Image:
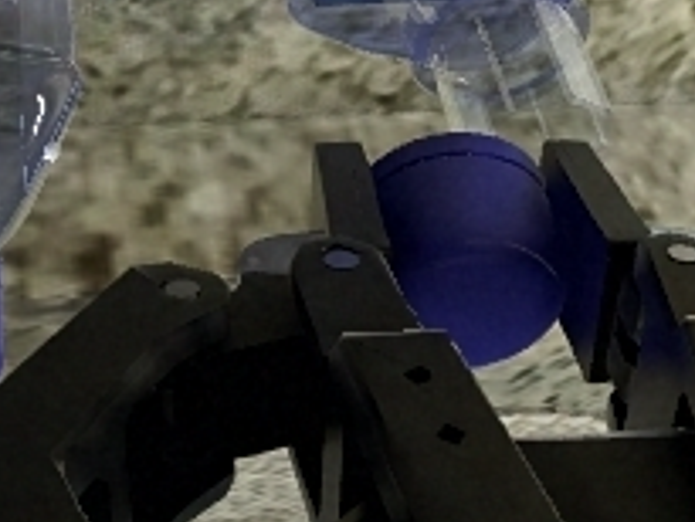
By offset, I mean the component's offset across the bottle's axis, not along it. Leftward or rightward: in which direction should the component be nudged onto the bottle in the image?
Rightward
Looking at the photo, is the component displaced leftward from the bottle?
Yes
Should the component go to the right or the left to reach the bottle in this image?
The right
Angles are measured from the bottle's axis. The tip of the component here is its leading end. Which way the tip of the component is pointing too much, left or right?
It points too much to the right.
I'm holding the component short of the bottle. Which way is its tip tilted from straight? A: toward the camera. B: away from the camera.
B
